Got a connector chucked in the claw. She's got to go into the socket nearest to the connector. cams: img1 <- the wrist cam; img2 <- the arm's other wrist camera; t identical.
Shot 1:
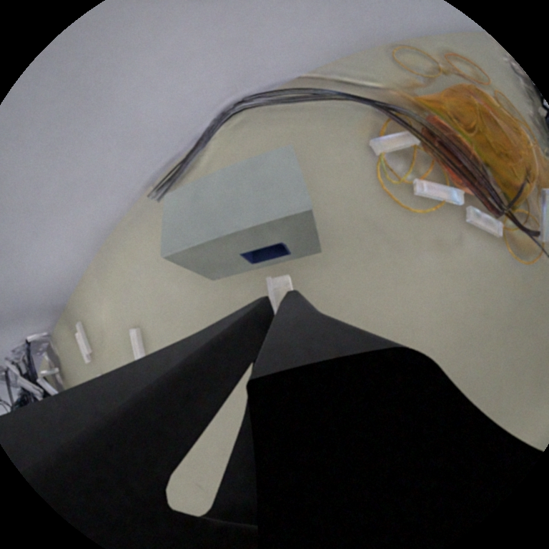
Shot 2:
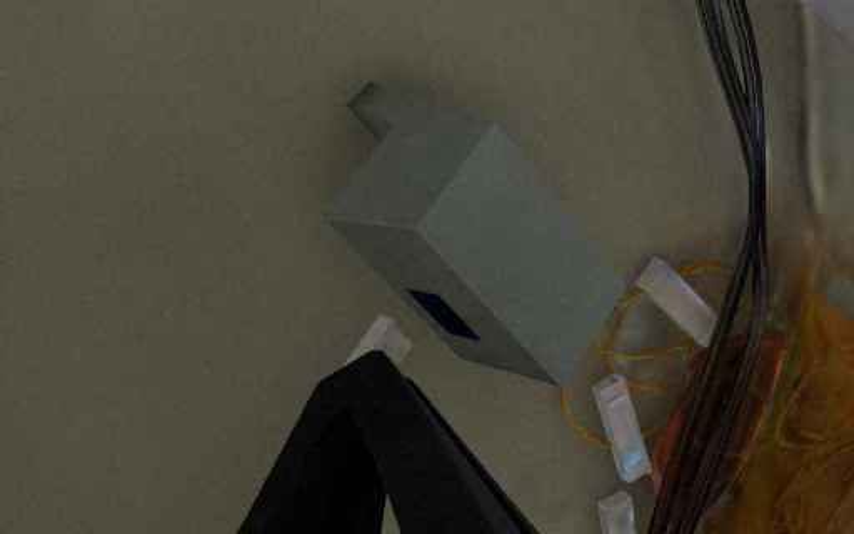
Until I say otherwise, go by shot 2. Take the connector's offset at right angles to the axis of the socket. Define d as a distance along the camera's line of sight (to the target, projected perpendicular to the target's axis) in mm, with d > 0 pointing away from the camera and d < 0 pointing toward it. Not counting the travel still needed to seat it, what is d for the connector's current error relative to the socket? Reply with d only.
8.7

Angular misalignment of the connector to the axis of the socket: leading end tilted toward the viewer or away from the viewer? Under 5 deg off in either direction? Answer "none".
none
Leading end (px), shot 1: [278, 276]
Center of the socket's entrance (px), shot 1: [266, 254]
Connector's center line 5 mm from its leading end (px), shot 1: [280, 290]
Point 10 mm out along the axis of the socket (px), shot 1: [271, 285]
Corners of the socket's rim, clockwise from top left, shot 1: [241, 254], [282, 242], [289, 254], [253, 263]
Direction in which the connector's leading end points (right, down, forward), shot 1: [-0.17, -0.93, 0.32]
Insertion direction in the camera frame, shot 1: [-0.17, -0.94, 0.30]
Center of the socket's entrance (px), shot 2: [443, 315]
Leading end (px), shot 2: [397, 328]
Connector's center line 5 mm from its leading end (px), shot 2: [383, 349]
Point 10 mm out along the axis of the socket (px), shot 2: [412, 359]
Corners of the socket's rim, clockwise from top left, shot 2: [407, 290], [439, 296], [480, 339], [448, 331]
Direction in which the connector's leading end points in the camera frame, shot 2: [0.54, -0.78, 0.32]
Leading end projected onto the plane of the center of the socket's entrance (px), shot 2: [412, 308]
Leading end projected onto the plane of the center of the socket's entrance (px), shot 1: [275, 263]

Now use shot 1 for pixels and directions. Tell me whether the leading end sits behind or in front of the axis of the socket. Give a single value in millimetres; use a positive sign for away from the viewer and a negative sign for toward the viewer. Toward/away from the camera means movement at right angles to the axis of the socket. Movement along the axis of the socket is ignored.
9.9

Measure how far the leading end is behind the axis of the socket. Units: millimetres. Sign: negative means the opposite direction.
9.9
